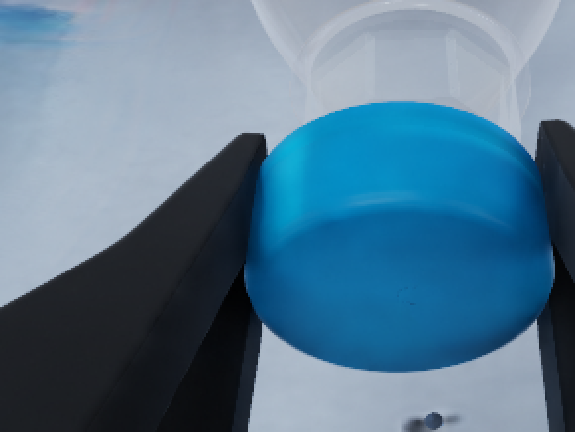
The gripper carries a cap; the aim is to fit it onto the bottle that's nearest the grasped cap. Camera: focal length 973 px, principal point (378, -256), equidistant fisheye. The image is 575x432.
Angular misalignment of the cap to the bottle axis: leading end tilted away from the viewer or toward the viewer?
Away
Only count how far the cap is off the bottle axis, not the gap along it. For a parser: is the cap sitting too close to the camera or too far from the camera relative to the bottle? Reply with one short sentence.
It is too close to the camera.
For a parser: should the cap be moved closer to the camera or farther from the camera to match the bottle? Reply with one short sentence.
It should be moved farther from the camera.
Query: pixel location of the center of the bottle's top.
(413, 164)
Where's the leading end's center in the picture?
(398, 202)
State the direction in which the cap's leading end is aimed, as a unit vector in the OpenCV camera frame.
[0.00, -0.36, 0.93]
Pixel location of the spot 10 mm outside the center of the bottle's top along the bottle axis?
(415, 229)
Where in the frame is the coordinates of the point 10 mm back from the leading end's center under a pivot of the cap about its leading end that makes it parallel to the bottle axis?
(399, 271)
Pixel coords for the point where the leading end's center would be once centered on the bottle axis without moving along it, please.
(414, 205)
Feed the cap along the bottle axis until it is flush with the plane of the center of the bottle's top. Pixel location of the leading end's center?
(397, 161)
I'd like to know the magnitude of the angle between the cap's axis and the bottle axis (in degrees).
2.1°
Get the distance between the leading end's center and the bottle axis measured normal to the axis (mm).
1.9 mm
